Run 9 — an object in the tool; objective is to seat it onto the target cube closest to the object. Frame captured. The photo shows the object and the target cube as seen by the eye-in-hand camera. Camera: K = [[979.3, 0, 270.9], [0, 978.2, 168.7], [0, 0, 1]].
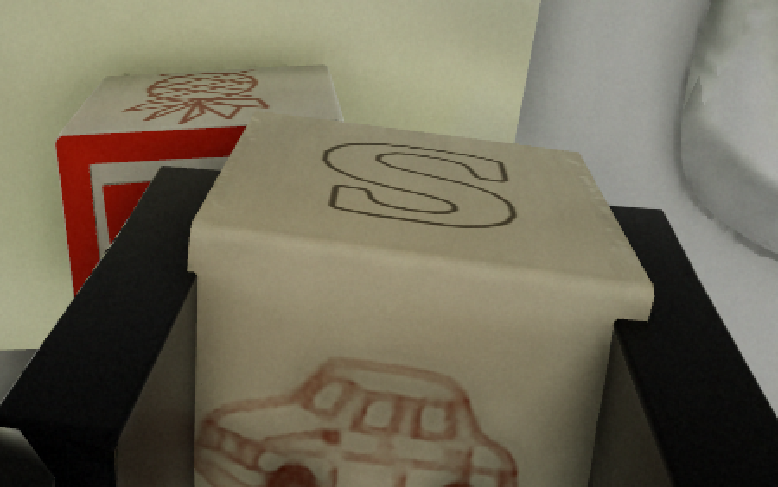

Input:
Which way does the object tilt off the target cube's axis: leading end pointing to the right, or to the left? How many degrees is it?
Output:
7.4° right

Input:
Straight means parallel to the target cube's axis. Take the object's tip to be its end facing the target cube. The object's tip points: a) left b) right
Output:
b

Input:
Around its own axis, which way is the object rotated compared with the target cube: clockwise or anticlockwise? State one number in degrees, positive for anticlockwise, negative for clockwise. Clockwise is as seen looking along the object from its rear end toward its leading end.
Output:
-8.6

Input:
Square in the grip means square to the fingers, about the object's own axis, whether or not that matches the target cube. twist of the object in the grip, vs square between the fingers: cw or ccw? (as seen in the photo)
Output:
cw

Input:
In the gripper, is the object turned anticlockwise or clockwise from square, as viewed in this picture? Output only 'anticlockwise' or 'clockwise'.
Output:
clockwise

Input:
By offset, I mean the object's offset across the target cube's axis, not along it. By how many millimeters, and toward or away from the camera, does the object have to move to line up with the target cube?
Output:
0.9 mm away from the camera.

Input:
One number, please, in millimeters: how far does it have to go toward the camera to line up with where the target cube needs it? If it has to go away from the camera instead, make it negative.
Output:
-0.9 mm

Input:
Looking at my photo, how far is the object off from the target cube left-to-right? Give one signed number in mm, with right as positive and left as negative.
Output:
+18.6 mm

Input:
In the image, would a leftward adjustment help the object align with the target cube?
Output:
Yes

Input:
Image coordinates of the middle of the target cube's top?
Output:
[209, 264]

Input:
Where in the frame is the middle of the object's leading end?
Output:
[393, 267]

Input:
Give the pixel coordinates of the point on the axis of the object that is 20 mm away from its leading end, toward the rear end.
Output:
[389, 373]

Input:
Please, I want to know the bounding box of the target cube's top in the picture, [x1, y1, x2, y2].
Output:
[49, 120, 354, 394]

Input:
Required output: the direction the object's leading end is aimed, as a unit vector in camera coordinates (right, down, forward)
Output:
[0.13, -0.33, 0.94]

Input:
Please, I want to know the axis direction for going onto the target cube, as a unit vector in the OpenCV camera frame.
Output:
[0.00, -0.32, 0.95]

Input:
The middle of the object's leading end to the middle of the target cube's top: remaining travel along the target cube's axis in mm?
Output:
4.9 mm

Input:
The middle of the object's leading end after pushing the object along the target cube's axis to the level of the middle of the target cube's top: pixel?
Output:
[388, 247]

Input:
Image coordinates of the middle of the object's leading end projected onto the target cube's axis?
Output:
[205, 284]

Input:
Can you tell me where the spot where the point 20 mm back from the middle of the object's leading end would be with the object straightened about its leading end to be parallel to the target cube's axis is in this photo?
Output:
[422, 372]
